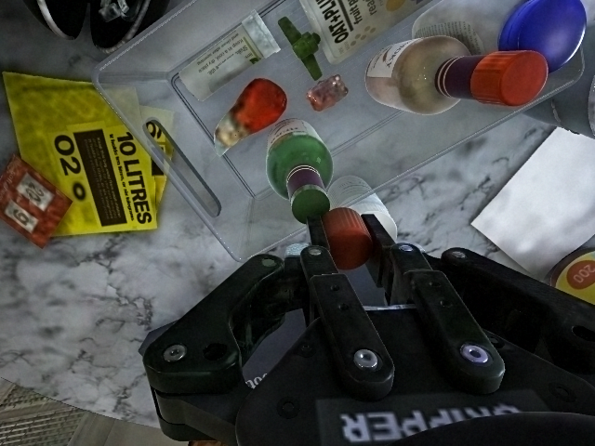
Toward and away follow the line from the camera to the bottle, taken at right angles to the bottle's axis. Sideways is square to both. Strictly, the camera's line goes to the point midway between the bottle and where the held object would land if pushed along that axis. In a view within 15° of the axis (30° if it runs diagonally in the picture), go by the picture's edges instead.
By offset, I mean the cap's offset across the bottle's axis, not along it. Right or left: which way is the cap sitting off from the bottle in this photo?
right
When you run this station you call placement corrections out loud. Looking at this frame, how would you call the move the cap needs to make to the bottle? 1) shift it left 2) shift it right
1
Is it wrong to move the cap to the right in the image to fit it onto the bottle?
Yes
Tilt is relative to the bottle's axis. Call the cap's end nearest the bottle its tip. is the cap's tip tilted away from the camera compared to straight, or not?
no
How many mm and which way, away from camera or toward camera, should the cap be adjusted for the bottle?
12.9 mm toward the camera.
